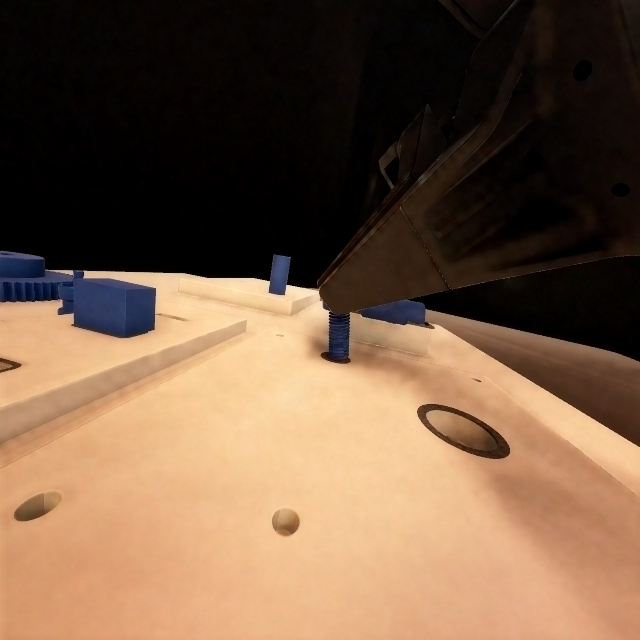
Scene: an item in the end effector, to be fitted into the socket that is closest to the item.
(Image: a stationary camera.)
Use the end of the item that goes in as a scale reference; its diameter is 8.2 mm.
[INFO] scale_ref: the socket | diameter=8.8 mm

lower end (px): (338, 355)
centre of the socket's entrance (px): (335, 357)
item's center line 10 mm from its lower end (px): (339, 332)
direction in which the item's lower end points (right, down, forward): [0.00, 0.96, 0.29]
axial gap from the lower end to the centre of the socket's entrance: 1.8 mm
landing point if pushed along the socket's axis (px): (337, 360)

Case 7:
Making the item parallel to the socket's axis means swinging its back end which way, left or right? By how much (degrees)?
9° right

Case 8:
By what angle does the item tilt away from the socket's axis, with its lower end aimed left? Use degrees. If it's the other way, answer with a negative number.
-9

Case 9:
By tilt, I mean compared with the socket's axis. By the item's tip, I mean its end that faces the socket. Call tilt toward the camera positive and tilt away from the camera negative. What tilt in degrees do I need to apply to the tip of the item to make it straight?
+7°

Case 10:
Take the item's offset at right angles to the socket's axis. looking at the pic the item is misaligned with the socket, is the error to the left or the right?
to the right

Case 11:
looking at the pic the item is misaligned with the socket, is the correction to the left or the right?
to the left

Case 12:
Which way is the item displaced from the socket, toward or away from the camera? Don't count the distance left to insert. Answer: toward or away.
toward
